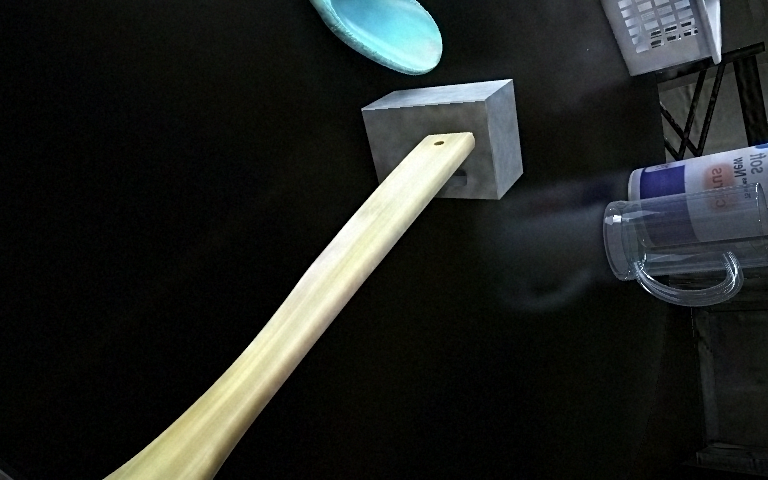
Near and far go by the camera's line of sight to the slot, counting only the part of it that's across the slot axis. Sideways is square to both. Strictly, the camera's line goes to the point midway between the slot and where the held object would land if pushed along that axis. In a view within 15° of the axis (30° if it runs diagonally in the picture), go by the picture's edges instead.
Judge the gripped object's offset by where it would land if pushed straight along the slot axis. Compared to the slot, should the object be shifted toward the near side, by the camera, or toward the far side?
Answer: Toward the far side, 24 mm.
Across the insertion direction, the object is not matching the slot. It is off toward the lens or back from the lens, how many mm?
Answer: Toward the lens, 24 mm.
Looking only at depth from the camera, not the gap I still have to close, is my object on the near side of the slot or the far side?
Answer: It's on the near side.
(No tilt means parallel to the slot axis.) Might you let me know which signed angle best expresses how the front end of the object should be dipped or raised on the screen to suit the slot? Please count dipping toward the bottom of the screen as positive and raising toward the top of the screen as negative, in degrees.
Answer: +7°
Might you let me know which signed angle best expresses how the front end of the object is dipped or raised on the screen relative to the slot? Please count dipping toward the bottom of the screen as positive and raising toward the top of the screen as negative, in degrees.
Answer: -7°
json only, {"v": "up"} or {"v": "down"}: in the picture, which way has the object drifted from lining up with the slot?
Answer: {"v": "up"}
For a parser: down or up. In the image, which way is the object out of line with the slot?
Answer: up
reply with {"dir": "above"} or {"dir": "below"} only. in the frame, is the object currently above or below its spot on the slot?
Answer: {"dir": "above"}
